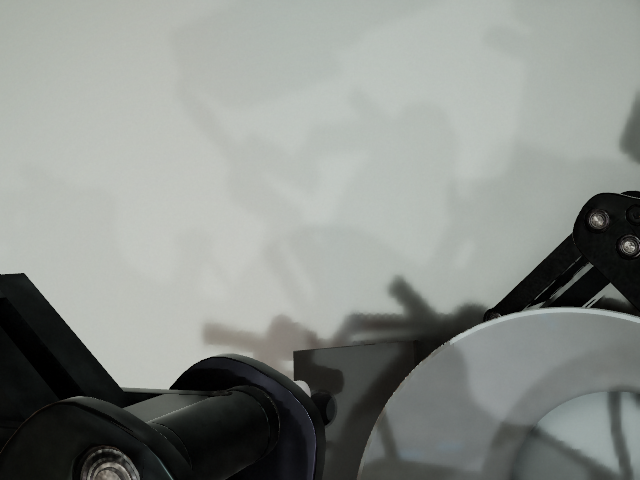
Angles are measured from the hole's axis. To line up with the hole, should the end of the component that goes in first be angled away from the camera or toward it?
away

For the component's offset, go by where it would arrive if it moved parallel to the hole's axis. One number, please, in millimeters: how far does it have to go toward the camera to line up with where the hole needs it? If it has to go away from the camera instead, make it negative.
-8.9 mm

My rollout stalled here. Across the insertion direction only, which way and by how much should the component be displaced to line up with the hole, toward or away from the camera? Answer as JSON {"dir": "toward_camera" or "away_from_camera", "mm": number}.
{"dir": "away_from_camera", "mm": 8.9}

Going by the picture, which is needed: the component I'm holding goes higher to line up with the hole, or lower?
lower

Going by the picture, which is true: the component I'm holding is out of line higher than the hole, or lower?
higher

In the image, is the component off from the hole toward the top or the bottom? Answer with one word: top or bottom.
top

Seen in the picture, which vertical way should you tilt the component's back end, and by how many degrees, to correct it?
Up, 7°
